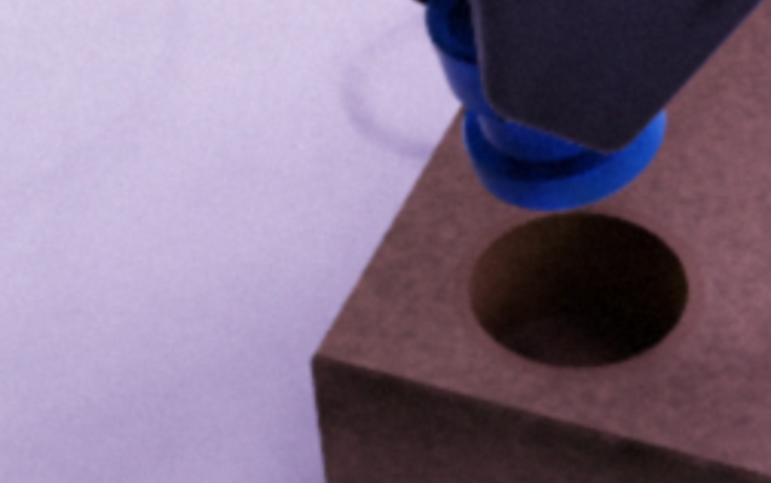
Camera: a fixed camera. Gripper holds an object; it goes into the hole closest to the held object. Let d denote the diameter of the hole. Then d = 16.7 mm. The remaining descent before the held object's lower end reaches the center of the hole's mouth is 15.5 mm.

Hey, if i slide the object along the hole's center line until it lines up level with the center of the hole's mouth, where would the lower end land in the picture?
[575, 292]
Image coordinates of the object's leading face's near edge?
[573, 213]
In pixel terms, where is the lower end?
[568, 139]
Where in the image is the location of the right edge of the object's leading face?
[667, 121]
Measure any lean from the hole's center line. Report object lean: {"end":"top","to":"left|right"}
{"end":"top","to":"left"}
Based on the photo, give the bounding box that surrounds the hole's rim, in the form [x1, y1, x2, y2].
[468, 212, 688, 368]
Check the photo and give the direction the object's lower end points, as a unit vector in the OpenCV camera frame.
[0.31, 0.74, 0.60]
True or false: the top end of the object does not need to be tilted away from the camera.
False
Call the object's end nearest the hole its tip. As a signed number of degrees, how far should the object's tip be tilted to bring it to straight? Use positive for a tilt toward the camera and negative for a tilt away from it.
+5°
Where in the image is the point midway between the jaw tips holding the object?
[505, 73]
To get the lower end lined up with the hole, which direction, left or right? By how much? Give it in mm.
0.2 mm right
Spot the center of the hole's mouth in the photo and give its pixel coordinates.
[578, 287]
